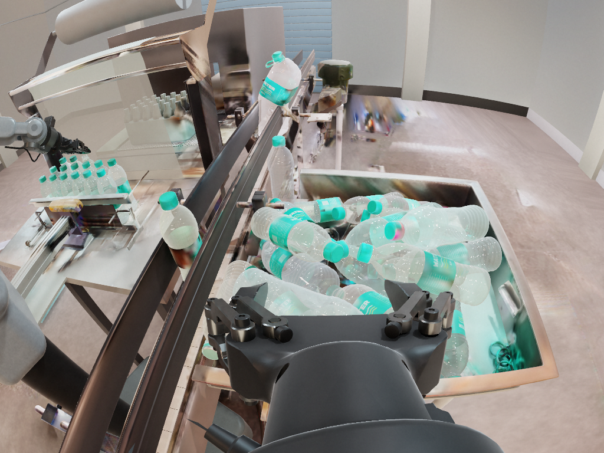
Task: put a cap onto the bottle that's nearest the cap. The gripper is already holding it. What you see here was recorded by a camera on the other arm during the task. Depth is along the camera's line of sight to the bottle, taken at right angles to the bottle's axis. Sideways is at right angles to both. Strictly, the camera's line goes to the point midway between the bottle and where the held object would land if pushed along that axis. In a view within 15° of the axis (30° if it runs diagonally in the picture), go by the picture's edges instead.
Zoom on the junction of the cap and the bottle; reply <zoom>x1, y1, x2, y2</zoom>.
<zoom>40, 100, 140, 200</zoom>
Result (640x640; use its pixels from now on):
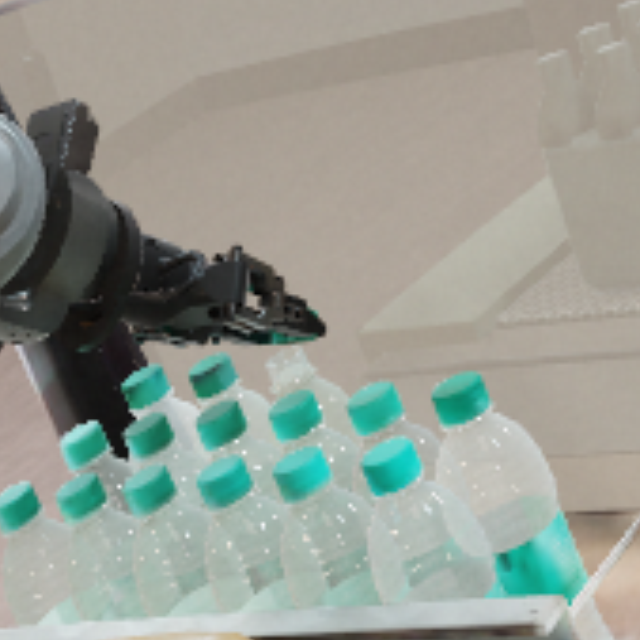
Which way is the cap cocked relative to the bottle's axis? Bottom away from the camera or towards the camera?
towards
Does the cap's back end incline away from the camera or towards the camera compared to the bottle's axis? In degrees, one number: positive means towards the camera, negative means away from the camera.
-24
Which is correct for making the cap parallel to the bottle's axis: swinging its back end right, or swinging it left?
left
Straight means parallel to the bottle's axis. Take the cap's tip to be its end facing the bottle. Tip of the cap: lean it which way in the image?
Right
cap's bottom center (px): (294, 340)
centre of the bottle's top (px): (284, 356)
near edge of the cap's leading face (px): (297, 337)
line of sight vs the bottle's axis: 73°
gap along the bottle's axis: 8.7 mm
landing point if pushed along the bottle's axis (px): (299, 353)
